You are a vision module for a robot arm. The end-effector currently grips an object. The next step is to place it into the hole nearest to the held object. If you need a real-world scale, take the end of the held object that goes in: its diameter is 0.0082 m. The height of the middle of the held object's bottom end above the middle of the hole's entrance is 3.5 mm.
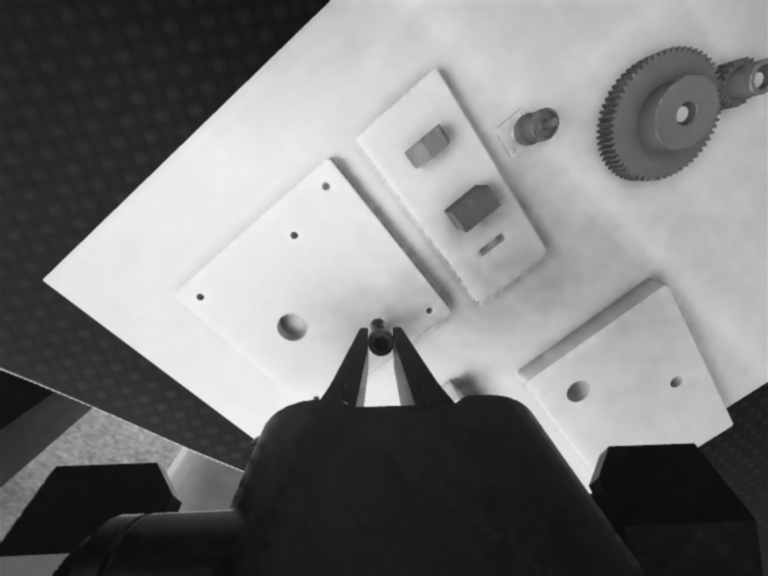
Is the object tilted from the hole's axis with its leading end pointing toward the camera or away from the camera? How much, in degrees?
away, 16.1 deg
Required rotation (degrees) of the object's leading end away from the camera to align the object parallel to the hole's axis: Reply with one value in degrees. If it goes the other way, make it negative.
-16.1
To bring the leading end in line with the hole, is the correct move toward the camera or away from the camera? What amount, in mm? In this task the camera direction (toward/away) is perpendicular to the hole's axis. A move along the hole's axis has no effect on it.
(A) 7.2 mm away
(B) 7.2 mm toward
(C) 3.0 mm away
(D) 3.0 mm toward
D
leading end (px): (379, 332)
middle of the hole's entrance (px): (377, 325)
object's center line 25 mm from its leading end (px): (381, 342)
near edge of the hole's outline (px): (376, 318)
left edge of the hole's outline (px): (370, 327)
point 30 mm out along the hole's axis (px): (383, 351)
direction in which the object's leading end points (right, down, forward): [-0.04, -0.05, 1.00]
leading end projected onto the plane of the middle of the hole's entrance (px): (378, 329)
